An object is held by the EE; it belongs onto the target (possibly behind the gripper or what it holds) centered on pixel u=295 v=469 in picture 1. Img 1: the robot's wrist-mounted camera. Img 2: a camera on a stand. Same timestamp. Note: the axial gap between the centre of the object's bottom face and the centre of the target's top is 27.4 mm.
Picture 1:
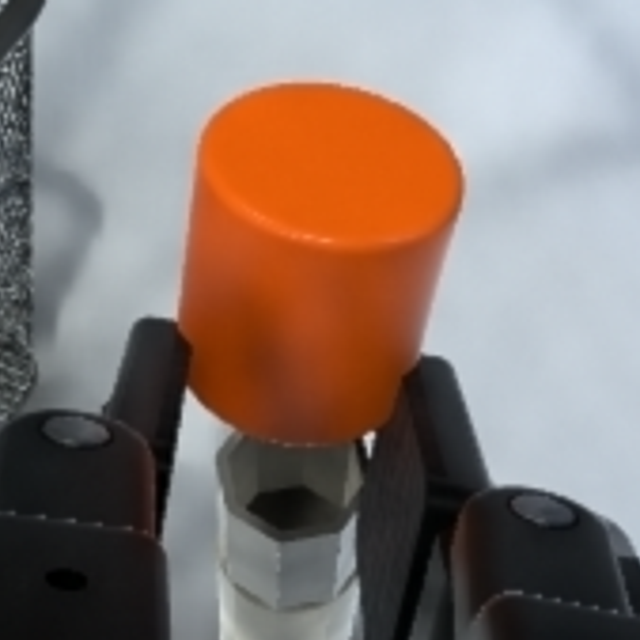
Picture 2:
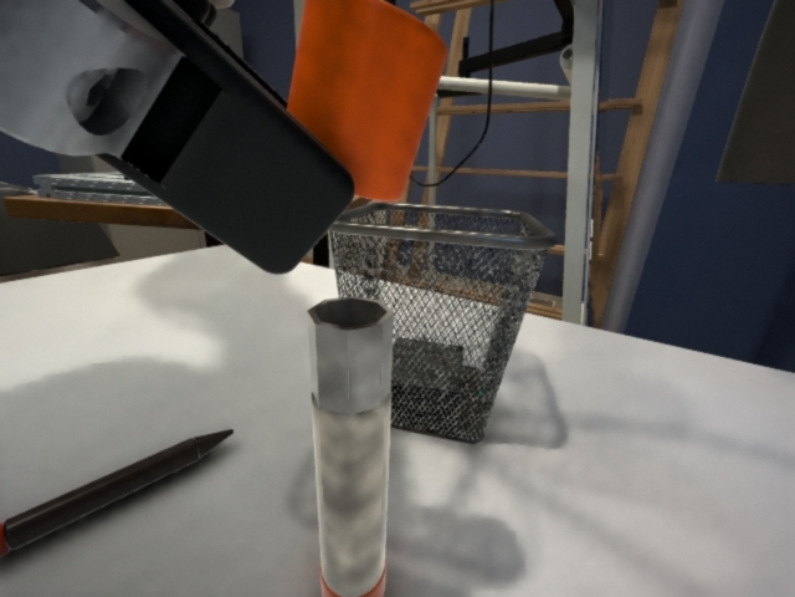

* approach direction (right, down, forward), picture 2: [-0.04, 0.94, 0.35]
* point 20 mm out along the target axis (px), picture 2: (350, 220)

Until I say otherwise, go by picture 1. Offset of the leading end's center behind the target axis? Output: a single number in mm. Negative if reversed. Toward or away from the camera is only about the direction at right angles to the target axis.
-1.6

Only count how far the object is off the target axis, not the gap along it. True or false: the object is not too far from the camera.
True

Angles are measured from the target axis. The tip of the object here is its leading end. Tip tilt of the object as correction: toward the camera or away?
As correction, the tip should be tilted 14° away from the camera.

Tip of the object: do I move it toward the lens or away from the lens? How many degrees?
Away from the lens, 14°
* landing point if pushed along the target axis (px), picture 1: (289, 481)
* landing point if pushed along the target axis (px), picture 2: (343, 310)
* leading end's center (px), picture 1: (293, 361)

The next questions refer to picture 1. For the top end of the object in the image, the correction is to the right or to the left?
left

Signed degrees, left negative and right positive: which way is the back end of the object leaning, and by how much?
+7°
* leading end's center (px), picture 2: (342, 181)
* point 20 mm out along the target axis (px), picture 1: (298, 384)
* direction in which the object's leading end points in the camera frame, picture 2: [-0.31, 0.87, 0.39]
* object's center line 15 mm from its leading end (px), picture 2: (362, 98)
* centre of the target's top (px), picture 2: (351, 311)

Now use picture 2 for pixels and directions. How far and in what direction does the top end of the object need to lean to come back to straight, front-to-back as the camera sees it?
6° away from the camera

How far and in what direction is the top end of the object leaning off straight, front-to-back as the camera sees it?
6° toward the camera

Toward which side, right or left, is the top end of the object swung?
right

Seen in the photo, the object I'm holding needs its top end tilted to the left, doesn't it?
Yes
